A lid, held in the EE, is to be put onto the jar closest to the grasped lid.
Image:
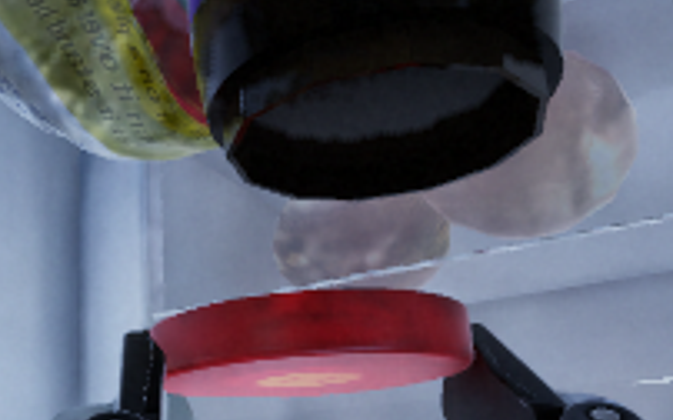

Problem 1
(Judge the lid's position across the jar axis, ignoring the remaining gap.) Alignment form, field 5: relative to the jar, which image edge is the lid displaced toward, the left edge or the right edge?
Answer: Left edge
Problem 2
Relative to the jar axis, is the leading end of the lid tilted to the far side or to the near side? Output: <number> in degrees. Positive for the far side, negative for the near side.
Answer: -1
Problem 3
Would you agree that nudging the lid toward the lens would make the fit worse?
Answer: No
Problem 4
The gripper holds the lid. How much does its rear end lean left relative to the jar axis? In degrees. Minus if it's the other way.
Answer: 0
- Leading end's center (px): (303, 326)
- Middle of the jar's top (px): (381, 144)
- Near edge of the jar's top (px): (384, 65)
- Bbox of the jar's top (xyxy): [227, 63, 547, 201]
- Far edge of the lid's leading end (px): (313, 351)
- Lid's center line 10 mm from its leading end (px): (307, 375)
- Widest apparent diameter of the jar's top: 327 px
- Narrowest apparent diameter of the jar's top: 129 px
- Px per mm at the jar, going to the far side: 2.3
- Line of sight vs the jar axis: 66°
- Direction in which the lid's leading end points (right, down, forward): [-0.04, -0.96, 0.28]
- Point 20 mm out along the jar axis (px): (393, 247)
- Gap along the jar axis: 28.0 mm
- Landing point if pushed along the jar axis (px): (292, 199)
